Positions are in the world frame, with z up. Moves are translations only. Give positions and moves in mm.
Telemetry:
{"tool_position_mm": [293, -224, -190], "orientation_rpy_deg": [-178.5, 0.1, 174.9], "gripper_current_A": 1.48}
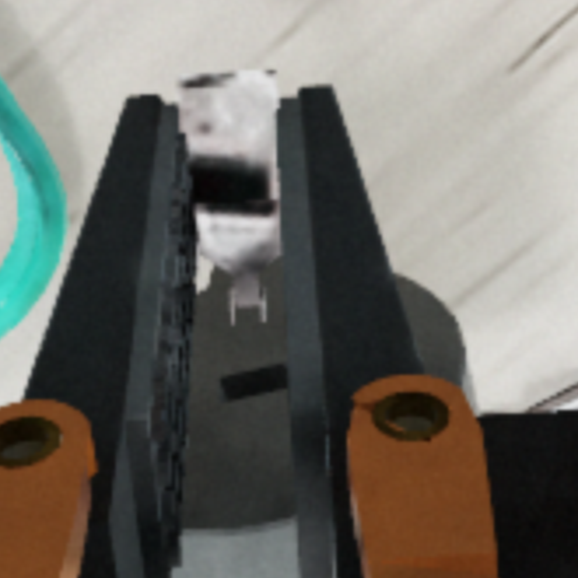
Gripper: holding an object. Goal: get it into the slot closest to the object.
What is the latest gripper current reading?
1.48 A
